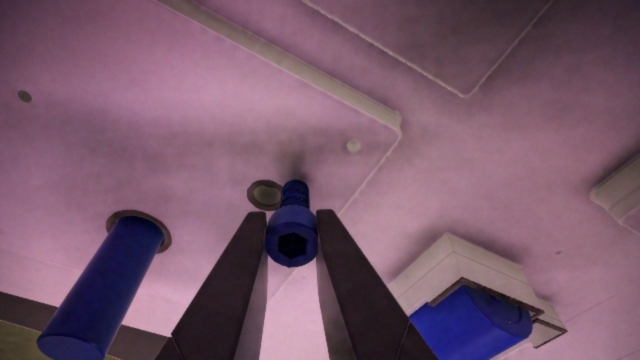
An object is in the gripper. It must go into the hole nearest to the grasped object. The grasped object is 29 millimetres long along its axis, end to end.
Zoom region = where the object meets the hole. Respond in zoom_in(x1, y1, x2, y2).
zoom_in(220, 110, 390, 280)
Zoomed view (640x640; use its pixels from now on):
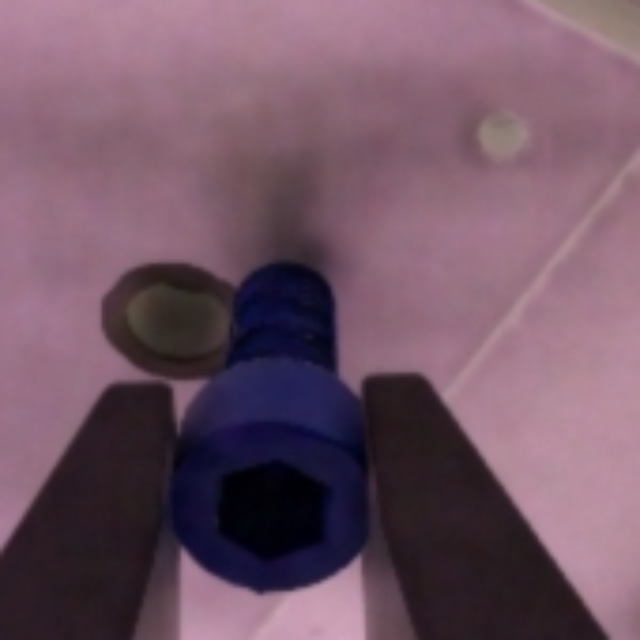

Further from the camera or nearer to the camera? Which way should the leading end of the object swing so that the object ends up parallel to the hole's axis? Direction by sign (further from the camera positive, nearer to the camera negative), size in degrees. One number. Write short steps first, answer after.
If it were straight, the object would be seen about 39° from end-on
It's seen about 26° from end-on
Its rear end leans 39 - 26 = 13° nearer to the camera, so its leading end points further from the camera
So: -13

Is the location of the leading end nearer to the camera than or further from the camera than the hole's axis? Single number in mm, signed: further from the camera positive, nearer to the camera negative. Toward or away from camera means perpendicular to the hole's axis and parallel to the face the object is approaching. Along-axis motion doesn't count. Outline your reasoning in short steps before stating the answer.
Leading end at (285, 304), hole at (178, 324)
Gap along the axis ≈ 1.8 mm
Pushed straight in, it lands at (286, 290)
Its miss has a component of 50.6 px nearer to the camera
Scale that way ≈ 9.33 px/mm
Offset = 50.6 / 9.33 = 5.4 mm
So: -5.4

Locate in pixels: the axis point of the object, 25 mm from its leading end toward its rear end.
(268, 479)

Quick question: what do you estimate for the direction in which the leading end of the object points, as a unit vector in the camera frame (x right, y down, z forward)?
[-0.02, -0.42, 0.91]

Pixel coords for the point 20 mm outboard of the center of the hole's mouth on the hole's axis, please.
(139, 504)

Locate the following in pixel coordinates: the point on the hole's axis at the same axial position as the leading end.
(175, 338)

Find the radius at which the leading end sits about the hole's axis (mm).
9.9 mm
